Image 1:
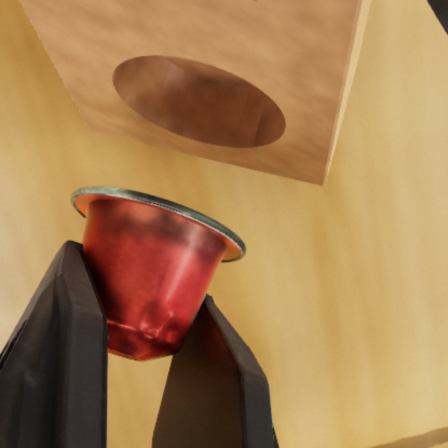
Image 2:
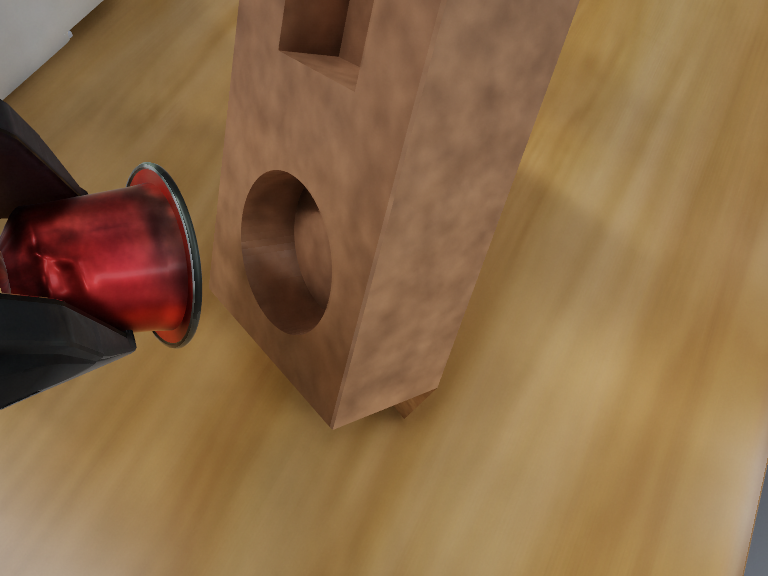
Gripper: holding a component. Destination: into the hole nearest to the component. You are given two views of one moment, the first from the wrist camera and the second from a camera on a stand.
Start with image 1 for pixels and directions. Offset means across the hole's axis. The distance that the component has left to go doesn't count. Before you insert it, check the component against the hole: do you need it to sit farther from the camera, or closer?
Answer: Farther
